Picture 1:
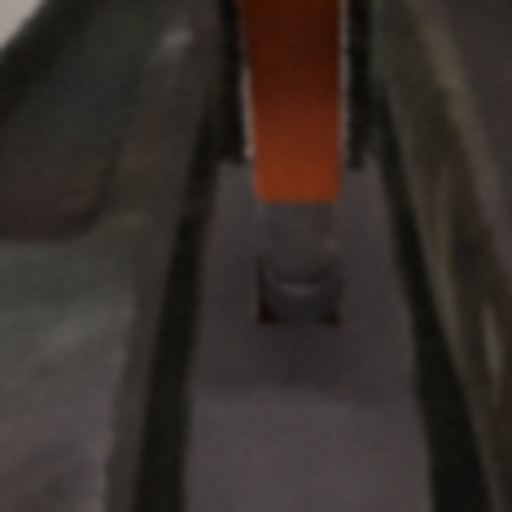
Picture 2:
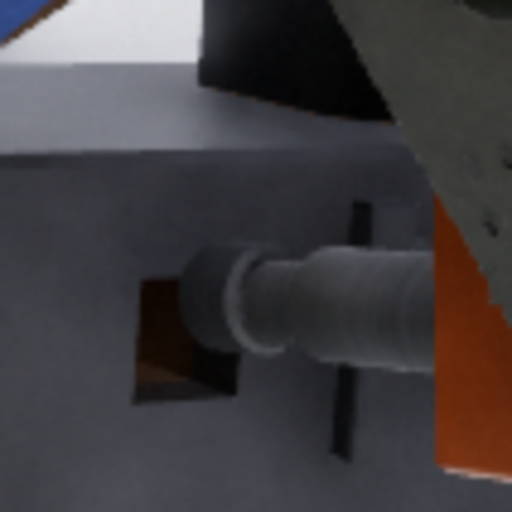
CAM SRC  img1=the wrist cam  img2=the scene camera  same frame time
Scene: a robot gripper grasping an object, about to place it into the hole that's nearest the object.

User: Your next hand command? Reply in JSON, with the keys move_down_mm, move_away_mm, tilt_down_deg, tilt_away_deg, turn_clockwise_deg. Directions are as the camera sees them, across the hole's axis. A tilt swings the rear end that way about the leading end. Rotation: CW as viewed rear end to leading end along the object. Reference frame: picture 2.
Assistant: {"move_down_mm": 3.8, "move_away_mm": 1.7, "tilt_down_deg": 8, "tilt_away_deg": 2, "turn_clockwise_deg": 0}

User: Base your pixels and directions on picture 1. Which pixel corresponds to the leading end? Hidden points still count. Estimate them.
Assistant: (301, 295)

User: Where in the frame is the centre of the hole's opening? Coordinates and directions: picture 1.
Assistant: (297, 291)

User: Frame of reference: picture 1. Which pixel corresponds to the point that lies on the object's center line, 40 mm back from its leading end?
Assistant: (294, 39)

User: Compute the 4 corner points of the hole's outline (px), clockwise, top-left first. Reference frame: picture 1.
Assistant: (255, 257), (340, 259), (342, 326), (253, 323)

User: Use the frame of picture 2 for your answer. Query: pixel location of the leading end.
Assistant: (218, 294)

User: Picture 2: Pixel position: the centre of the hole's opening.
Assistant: (189, 338)

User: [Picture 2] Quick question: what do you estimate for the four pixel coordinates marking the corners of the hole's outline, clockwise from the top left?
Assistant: (140, 279), (246, 273), (236, 397), (131, 405)

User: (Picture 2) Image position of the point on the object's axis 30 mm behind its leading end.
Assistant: (486, 318)

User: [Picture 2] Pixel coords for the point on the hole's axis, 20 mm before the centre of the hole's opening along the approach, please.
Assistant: (351, 399)

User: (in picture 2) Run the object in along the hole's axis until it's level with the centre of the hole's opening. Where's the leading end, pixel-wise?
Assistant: (189, 284)

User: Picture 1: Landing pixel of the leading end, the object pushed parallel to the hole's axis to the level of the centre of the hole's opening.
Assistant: (301, 320)
